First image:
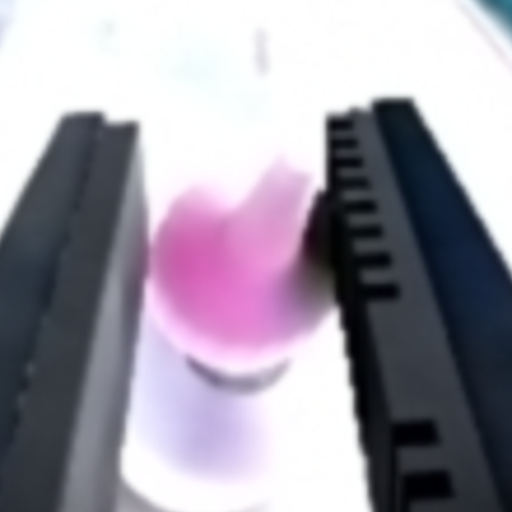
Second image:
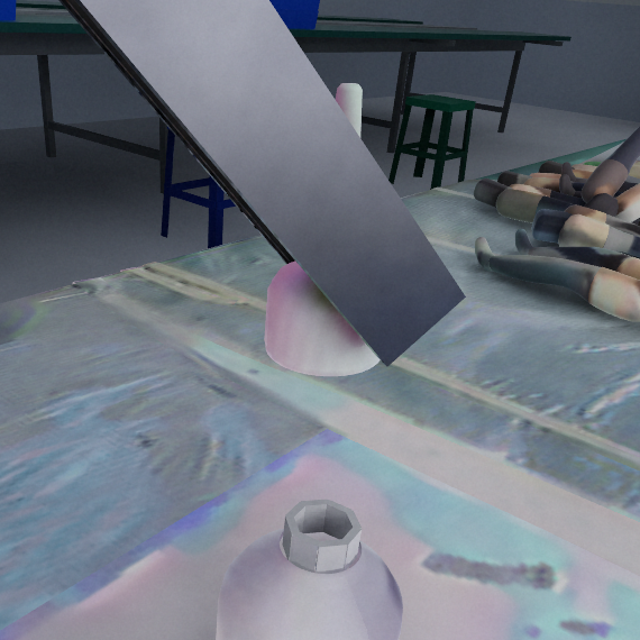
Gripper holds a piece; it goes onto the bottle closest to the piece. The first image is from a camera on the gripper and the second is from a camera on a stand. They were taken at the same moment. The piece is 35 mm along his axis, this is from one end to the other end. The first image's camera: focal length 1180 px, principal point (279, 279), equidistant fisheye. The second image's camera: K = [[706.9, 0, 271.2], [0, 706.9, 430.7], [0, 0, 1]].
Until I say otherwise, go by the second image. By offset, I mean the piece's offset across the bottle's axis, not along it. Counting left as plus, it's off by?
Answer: 3.3 mm
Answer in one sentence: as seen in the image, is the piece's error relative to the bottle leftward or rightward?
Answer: Its error is leftward.
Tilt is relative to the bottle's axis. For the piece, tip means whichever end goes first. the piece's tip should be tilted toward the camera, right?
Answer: yes
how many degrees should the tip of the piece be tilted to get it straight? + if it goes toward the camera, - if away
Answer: +6°
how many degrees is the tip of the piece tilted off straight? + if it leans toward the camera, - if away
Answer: -6°
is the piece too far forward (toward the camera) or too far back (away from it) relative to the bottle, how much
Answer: too far forward, 1.0 mm
